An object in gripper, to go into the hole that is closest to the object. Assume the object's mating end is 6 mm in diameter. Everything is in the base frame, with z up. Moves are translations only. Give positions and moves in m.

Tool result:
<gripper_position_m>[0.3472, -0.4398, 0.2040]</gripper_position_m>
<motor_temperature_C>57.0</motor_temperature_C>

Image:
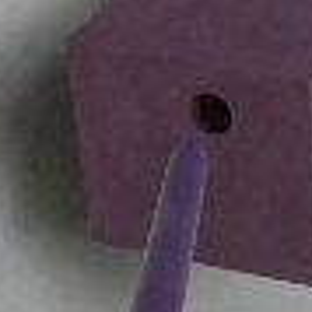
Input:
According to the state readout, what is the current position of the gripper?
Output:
[0.3472, -0.4398, 0.2040]
